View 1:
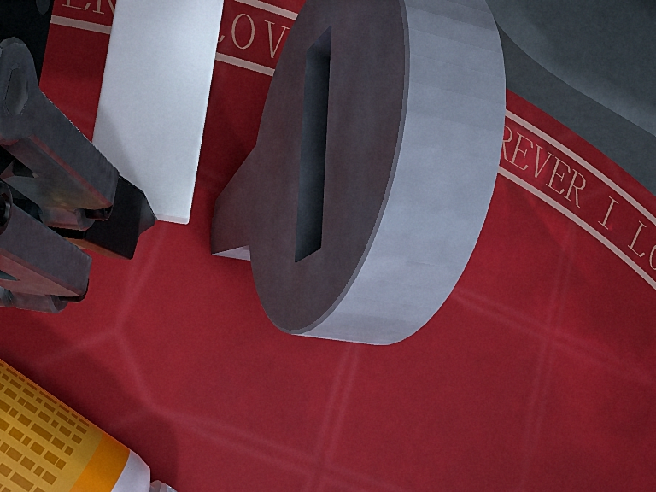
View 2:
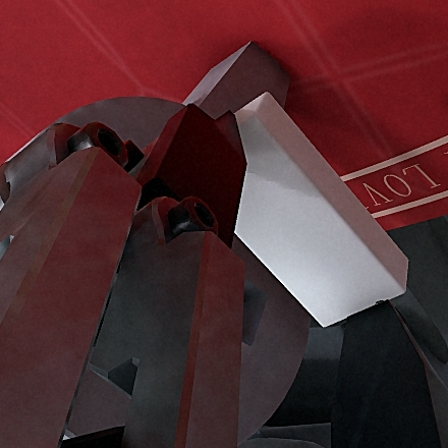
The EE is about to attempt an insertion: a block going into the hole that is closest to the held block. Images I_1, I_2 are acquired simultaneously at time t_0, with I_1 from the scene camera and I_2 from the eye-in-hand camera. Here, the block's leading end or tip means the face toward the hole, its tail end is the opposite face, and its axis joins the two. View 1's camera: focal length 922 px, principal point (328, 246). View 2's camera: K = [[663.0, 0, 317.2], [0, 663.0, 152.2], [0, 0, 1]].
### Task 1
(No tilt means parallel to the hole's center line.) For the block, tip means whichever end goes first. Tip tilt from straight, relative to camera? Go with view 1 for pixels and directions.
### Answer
14° toward the camera.
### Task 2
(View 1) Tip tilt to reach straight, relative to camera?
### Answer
14° away from the camera.
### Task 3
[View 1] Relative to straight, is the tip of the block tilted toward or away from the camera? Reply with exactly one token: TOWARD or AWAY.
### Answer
TOWARD
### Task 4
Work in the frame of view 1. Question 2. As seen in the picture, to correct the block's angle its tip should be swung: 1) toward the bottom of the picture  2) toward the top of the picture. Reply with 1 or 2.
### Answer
1
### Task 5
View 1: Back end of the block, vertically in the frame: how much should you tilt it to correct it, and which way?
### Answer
2°, up
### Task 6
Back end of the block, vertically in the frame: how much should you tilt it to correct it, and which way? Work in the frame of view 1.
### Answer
2°, up
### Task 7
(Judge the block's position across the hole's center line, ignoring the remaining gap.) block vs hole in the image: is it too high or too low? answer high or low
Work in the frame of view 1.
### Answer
high
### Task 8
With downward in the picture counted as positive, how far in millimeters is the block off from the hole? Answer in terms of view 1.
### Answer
-1.8 mm
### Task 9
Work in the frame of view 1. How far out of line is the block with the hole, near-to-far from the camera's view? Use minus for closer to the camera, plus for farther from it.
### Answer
+3.9 mm
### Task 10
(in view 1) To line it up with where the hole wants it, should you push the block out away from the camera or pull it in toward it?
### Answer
Pull in
